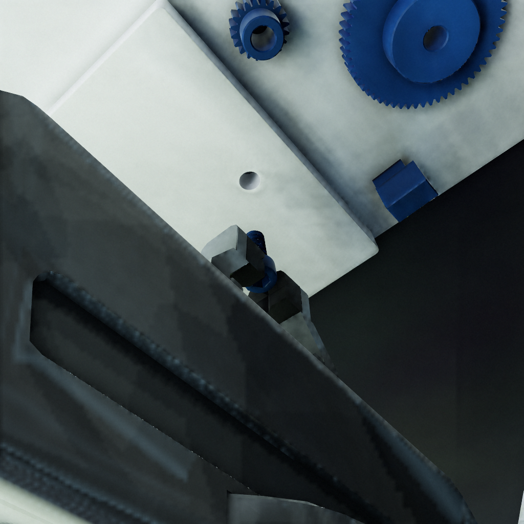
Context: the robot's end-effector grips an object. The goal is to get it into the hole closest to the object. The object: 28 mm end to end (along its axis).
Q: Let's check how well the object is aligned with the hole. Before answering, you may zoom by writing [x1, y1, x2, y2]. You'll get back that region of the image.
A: [200, 160, 310, 270]
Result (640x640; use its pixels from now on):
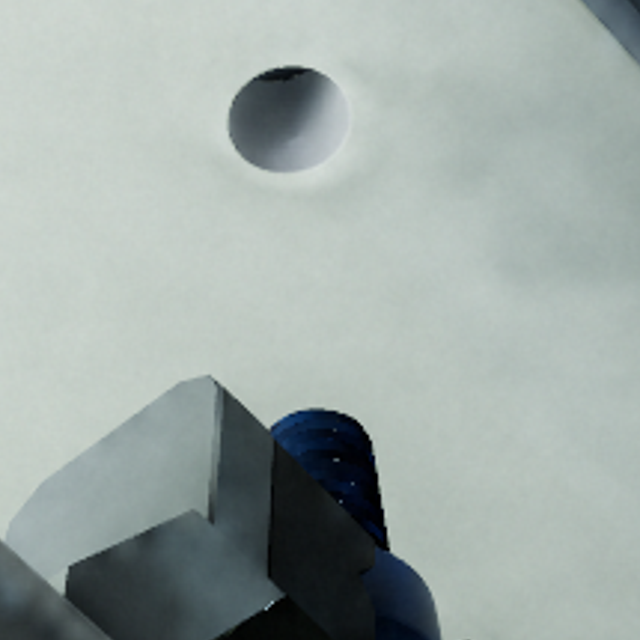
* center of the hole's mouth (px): (289, 121)
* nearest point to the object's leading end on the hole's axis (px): (331, 349)
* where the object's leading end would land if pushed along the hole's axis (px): (275, 219)
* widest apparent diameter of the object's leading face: 118 px
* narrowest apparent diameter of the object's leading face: 99 px
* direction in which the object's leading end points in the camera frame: [-0.08, -0.57, 0.82]
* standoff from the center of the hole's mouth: 30.0 mm
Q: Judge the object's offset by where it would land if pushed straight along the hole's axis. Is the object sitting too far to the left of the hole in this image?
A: Yes
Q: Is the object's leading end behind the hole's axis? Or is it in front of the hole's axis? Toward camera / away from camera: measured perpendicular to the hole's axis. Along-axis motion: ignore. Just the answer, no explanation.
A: behind
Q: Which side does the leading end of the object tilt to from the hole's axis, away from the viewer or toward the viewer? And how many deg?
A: away, 5°
